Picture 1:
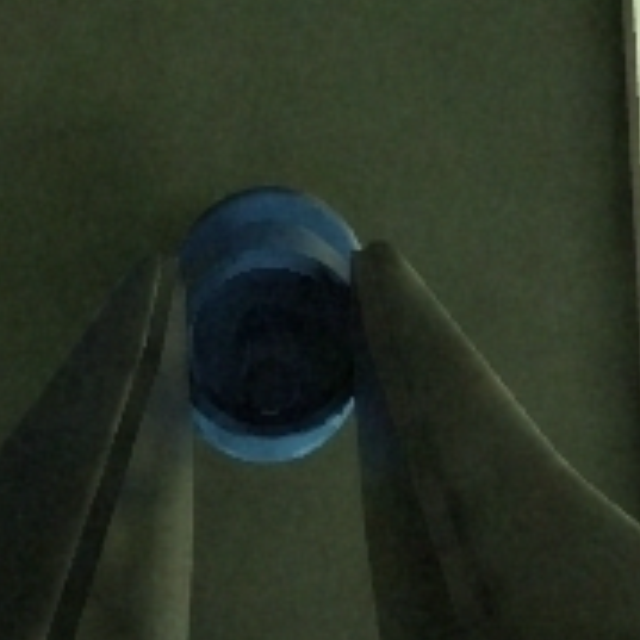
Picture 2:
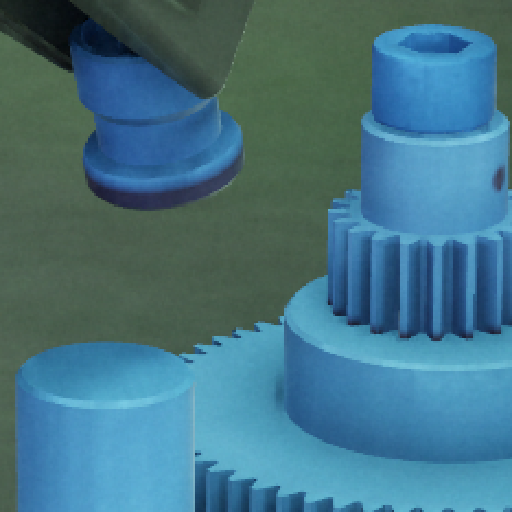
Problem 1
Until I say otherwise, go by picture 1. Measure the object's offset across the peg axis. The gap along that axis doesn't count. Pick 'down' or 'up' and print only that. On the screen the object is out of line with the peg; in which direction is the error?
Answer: up
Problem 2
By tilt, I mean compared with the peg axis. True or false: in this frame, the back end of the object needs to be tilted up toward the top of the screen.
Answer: True
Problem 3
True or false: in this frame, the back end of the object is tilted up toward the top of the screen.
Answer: False
